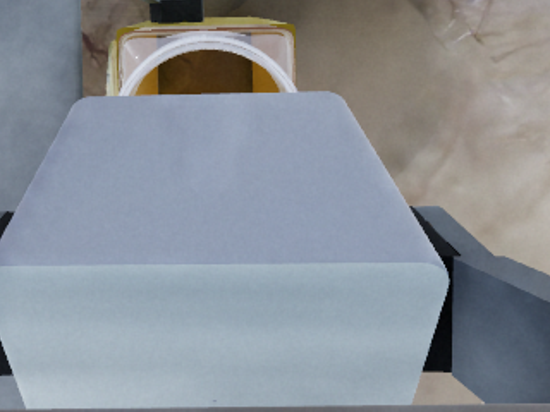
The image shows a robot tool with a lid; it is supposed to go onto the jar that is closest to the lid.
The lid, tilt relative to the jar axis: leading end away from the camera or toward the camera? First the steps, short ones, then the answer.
Leading end at (210, 194)
30 mm back along its center line: (213, 361)
If it were straight, that would be at (214, 283)
The difference has a component of 92.8 px away from the camera
At about 7.08 px/mm, that's 92.8 / 7.08 = 13.1 mm
Its back end leans asin(13.1 / 30) = 26° that way, so its leading end points toward the camera
Final answer: toward
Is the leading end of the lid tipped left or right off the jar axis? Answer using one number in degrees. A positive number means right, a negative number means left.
+1
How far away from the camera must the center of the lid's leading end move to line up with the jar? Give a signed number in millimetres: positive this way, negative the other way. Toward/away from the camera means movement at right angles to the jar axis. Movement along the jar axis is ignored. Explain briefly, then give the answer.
Leading end at (210, 194), jar at (209, 142)
Gap along the axis ≈ 15.1 mm
Pushed straight on, it lands at (208, 168)
Its miss has a component of 26.0 px away from the camera
Scale that way ≈ 4.17 px/mm
Offset = 26.0 / 4.17 = 6.2 mm
Final answer: -6.2
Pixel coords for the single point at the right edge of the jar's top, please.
(309, 137)
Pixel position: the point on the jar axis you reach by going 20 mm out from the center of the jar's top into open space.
(211, 172)
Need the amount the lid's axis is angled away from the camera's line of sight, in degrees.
48°
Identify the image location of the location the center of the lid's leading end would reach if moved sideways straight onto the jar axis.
(210, 163)
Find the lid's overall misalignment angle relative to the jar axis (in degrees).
26°
